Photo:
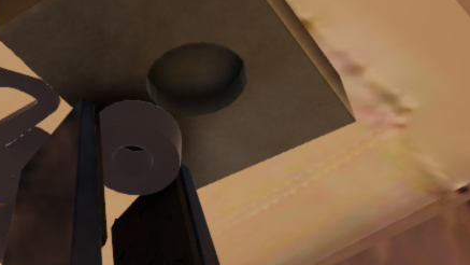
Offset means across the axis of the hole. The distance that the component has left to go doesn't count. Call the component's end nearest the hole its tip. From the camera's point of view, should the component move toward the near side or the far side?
Toward the near side.
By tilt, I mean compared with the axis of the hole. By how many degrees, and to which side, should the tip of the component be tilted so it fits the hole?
6.2° to the left
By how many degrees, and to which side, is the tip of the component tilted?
6.2° to the right
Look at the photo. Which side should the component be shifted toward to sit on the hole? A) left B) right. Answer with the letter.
B
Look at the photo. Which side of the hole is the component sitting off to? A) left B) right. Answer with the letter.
A
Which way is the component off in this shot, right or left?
It's off to the left.
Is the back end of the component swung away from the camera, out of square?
No
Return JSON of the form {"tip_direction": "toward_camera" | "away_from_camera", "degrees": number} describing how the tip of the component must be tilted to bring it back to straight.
{"tip_direction": "toward_camera", "degrees": 7.6}
